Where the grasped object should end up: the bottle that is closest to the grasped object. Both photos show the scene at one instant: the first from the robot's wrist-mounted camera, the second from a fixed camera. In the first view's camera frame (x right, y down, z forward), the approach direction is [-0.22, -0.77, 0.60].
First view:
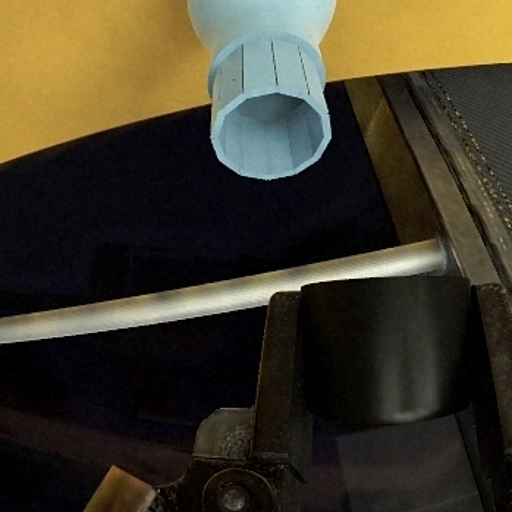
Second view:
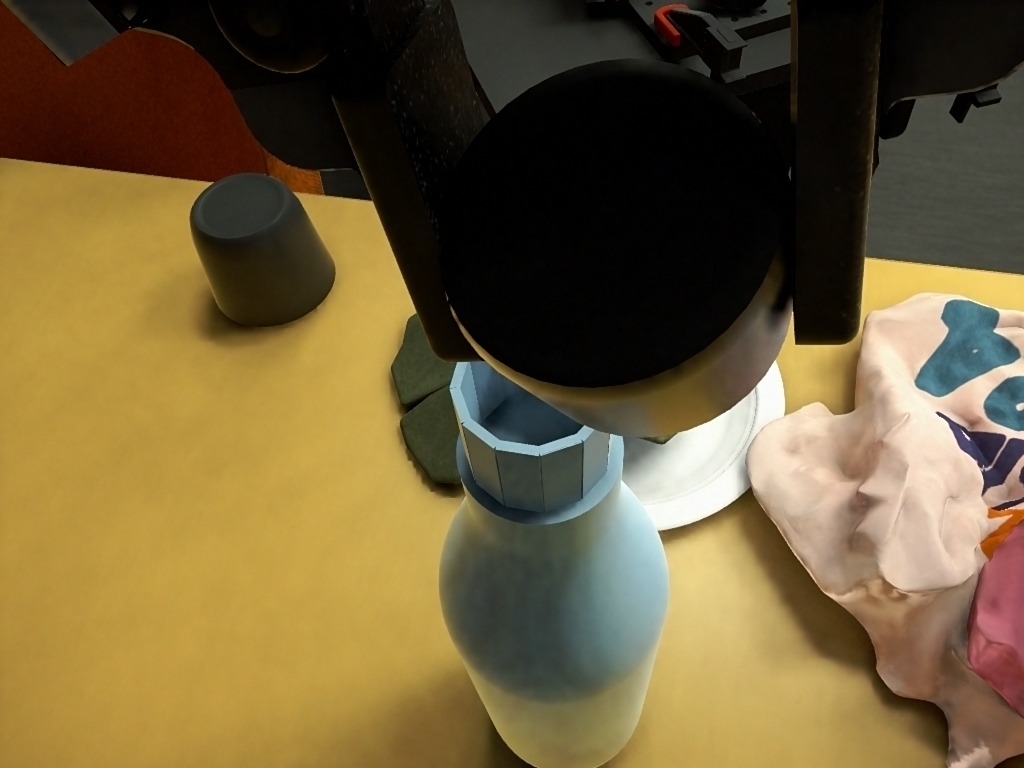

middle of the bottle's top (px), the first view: [271, 137]
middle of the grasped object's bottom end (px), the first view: [385, 285]
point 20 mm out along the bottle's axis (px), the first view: [278, 193]
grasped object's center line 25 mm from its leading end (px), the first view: [389, 396]
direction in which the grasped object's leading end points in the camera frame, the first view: [-0.04, -0.97, 0.24]
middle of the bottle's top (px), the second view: [533, 381]
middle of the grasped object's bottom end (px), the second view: [644, 299]
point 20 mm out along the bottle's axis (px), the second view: [527, 316]
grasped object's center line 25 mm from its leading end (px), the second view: [605, 228]
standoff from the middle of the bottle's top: 42.2 mm
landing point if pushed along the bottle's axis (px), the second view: [626, 449]
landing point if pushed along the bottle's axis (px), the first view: [346, 154]
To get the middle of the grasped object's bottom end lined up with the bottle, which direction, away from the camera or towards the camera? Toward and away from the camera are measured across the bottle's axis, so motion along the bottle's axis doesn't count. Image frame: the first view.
towards
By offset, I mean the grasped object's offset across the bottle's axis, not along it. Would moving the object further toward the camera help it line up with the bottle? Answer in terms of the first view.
Yes
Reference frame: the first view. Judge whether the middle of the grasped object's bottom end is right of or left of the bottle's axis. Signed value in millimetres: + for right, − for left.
18.8
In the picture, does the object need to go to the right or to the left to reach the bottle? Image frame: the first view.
It needs to go to the left.
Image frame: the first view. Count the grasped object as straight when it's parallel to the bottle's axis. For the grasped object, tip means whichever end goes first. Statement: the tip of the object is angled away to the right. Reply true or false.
true
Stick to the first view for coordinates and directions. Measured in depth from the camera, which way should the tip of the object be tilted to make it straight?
Away from the camera
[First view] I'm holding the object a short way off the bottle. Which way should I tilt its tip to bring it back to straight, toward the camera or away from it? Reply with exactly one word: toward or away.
away
